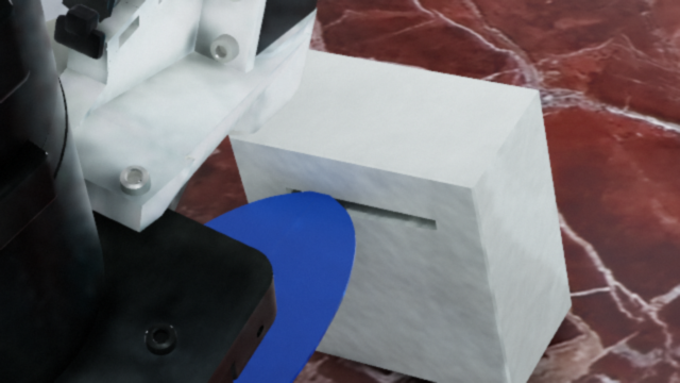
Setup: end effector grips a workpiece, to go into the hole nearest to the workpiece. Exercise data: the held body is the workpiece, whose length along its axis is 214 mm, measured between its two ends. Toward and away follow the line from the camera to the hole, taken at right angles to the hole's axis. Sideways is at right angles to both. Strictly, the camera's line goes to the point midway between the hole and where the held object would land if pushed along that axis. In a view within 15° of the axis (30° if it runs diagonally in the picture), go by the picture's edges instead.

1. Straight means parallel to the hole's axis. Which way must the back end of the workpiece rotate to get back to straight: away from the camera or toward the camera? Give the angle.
Away from the camera, 5°

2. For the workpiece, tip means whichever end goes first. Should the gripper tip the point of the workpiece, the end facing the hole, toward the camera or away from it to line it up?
Toward the camera

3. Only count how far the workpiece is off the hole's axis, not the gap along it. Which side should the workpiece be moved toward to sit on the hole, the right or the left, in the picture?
right

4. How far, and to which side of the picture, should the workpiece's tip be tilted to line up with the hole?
3° to the left

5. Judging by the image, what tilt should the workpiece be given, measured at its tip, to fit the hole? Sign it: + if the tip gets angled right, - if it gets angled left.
-3°
